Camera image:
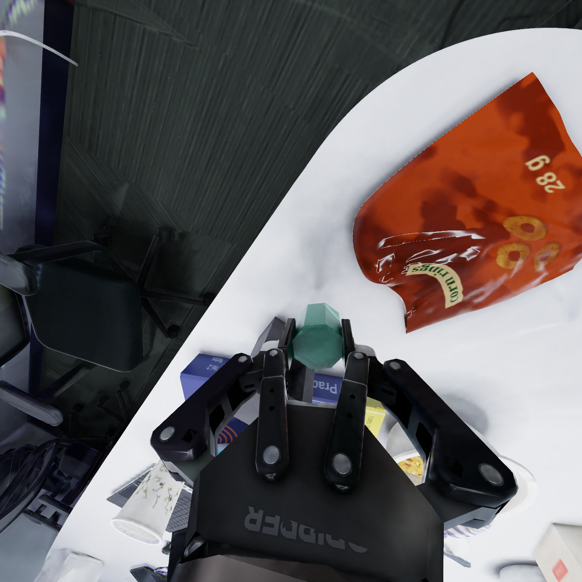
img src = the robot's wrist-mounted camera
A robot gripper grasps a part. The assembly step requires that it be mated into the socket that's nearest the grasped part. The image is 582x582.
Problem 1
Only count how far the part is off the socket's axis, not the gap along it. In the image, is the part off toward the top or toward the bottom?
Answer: Top
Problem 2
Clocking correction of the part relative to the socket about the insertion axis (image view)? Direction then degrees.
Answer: CCW 3 deg
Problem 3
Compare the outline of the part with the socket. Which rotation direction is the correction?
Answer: Counterclockwise
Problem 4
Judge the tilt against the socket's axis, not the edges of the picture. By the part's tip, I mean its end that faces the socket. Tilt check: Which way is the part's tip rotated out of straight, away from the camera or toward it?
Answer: The tip is rotated 5° toward the camera.
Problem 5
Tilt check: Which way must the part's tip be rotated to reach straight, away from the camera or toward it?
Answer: The tip must be rotated 5° away from the camera.
